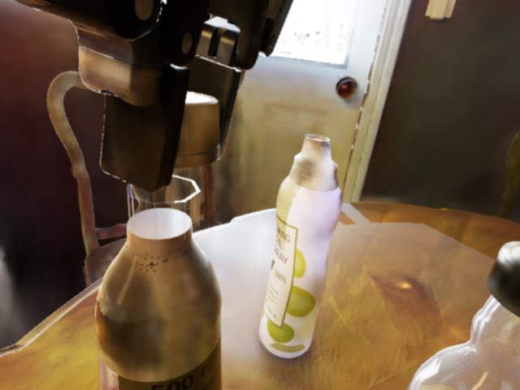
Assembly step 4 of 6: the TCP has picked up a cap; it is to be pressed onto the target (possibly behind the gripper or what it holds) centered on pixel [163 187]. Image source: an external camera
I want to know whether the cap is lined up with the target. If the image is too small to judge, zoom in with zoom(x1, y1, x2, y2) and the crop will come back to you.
zoom(80, 100, 260, 280)
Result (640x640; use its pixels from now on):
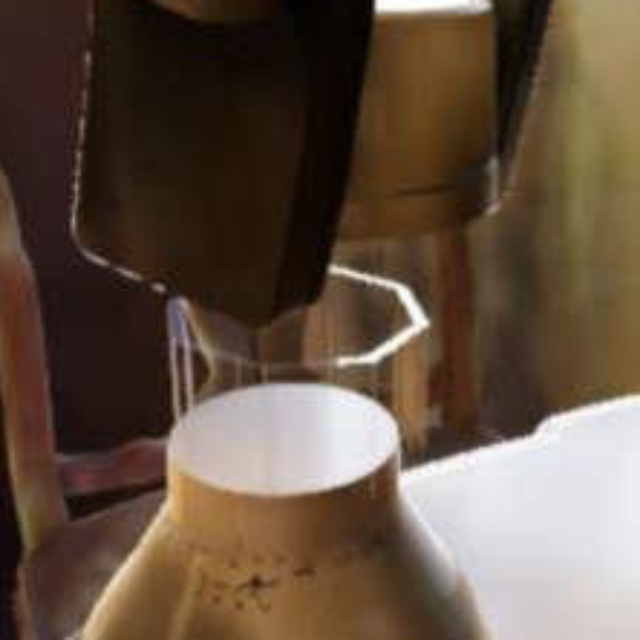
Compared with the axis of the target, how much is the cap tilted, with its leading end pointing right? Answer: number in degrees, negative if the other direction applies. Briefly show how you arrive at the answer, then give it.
Leading end at (333, 187)
10 mm back along its center line: (331, 90)
If it were straight, that would be at (333, 91)
The difference has a component of 1.3 px left
At about 10.41 px/mm, that's 1.3 / 10.41 = 0.1 mm
Its upper end leans asin(0.1 / 10) = 1° that way, so its leading end points right
Answer: 1
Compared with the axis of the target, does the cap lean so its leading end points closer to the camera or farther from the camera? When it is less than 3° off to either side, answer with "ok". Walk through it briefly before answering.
Leading end at (333, 187)
10 mm back along its center line: (331, 90)
If it were straight, that would be at (333, 91)
The difference has a component of 0.5 px farther from the camera
At about 2.45 px/mm, that's 0.5 / 2.45 = 0.2 mm
Its upper end leans asin(0.2 / 10) = 1° that way, so its leading end points closer to the camera
Answer: ok
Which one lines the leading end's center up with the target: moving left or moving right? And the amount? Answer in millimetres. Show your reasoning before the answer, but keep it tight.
Leading end at (333, 187), target at (299, 312)
Gap along the axis ≈ 15.2 mm
Pushed straight on, it lands at (333, 321)
Its miss has a component of 34.4 px right
Scale that way ≈ 9.52 px/mm
Offset = 34.4 / 9.52 = 3.6 mm
Answer: 3.6 mm left
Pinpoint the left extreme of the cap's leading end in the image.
(157, 185)
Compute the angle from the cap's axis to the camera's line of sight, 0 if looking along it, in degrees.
73
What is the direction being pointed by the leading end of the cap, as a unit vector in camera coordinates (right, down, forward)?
[-0.09, 0.91, 0.40]
